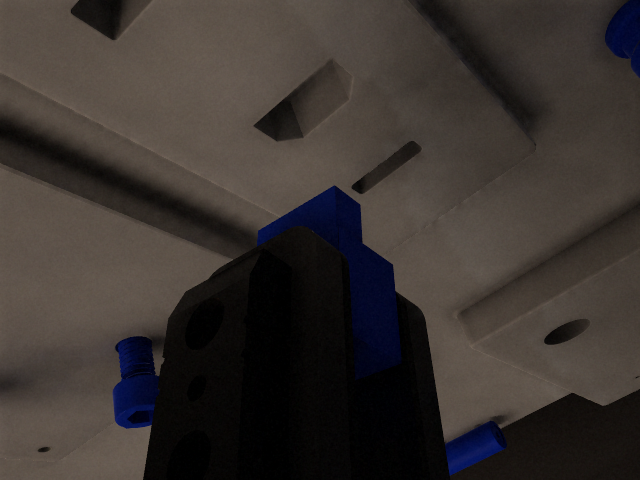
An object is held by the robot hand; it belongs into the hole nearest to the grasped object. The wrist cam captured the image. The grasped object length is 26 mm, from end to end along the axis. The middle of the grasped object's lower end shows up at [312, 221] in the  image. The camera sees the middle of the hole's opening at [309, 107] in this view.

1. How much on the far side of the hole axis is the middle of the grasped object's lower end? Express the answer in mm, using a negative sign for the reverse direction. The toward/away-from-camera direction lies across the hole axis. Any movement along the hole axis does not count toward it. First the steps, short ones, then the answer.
Leading end at [312, 221], hole at [309, 107]
Gap along the axis ≈ 23.8 mm
Pushed straight in, it lands at [277, 121]
Its miss has a component of 2.1 px farther from the camera
Scale that way ≈ 4.08 px/mm
Offset = 2.1 / 4.08 = 0.5 mm
Final answer: 0.5

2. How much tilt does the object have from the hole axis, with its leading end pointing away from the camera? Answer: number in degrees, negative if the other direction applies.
4

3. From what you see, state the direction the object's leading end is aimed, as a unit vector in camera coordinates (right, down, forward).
[0.00, -0.80, 0.60]

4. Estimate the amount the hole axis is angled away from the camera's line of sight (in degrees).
44

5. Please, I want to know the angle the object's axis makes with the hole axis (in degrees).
15
